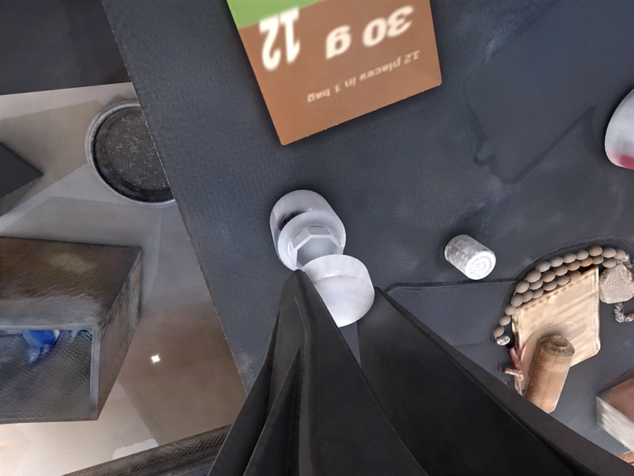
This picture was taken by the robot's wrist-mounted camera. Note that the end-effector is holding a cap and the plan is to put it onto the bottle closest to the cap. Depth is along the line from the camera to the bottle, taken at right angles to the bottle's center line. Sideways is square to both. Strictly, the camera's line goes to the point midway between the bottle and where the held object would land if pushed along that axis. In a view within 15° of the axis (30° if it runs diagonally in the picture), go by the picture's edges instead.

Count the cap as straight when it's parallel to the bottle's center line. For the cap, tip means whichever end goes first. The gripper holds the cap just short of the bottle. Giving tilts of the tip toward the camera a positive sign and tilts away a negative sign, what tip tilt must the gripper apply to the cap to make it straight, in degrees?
-10°
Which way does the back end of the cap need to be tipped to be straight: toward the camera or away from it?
The back end needs to be tipped toward the camera.
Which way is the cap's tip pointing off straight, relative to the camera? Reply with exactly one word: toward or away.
toward
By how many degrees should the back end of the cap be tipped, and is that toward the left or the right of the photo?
9°, toward the right.
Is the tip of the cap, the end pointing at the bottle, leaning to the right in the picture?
Yes
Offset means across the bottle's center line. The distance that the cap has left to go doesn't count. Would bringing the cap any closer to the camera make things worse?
Yes
